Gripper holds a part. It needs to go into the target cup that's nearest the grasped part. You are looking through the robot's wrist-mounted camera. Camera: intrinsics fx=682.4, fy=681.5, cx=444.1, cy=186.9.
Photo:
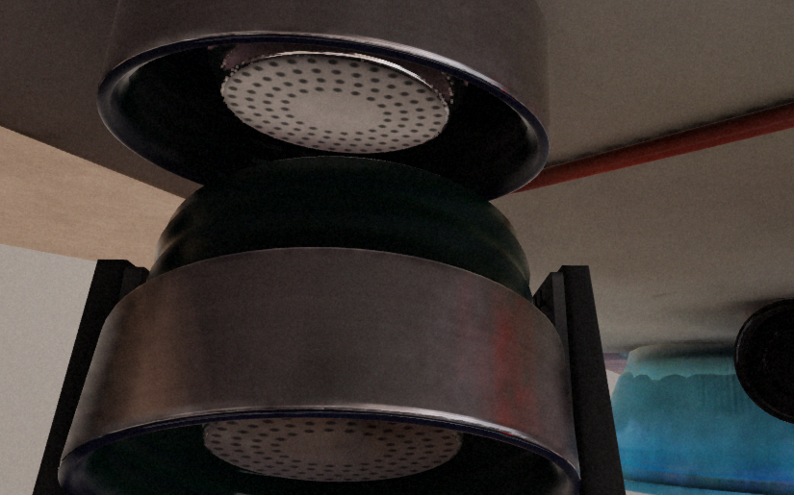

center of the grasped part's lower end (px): (348, 267)
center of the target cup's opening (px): (332, 152)
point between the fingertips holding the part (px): (354, 234)
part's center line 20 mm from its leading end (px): (339, 380)
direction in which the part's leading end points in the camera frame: [-0.02, -0.79, 0.61]
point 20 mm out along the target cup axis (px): (318, 276)
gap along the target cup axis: 15.5 mm
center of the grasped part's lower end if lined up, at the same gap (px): (322, 246)
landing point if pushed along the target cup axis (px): (357, 182)

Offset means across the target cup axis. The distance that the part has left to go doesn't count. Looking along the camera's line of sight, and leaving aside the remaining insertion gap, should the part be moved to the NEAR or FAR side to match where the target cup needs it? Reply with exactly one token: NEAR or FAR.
NEAR

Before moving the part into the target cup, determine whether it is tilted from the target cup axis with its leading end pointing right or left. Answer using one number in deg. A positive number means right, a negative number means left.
0

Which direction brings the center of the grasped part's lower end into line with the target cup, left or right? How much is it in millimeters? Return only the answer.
4.5 mm left

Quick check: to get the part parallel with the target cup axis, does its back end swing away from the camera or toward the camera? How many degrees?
19 degrees away
